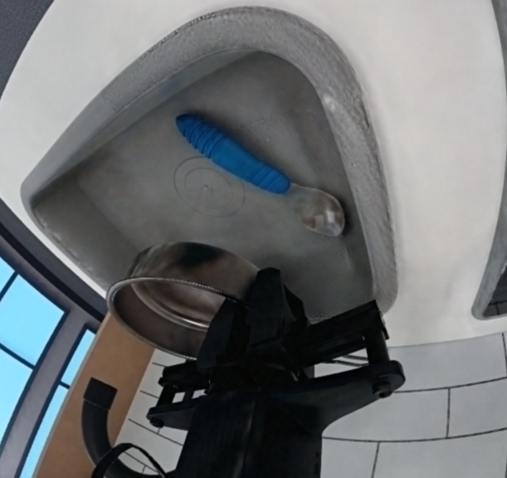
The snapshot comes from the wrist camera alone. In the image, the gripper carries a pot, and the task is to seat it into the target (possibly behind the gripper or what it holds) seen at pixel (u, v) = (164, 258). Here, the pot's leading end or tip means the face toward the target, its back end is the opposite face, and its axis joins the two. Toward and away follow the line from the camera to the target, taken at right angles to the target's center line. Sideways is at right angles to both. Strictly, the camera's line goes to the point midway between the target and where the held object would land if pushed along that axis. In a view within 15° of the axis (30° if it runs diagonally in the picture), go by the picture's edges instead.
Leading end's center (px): x=202, y=290
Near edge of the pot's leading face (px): x=228, y=248
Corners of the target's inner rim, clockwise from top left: x=19, y=205, x=284, y=8, x=383, y=321, x=141, y=318
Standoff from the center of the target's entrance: 0.0067 m
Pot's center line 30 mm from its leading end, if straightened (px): x=184, y=335
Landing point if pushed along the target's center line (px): x=206, y=280
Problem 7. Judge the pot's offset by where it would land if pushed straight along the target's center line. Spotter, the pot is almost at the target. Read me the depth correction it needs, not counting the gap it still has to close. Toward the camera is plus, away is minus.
+2.0 mm
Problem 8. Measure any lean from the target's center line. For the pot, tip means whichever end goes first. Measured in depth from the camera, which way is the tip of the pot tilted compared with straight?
Away from the camera
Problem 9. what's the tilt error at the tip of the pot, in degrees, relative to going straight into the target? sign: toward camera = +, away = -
-6.3°
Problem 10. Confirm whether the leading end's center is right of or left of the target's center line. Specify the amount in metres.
Right, 0.0287 m
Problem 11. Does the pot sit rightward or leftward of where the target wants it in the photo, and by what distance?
Rightward, 28.7 mm
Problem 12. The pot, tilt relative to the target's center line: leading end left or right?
Left
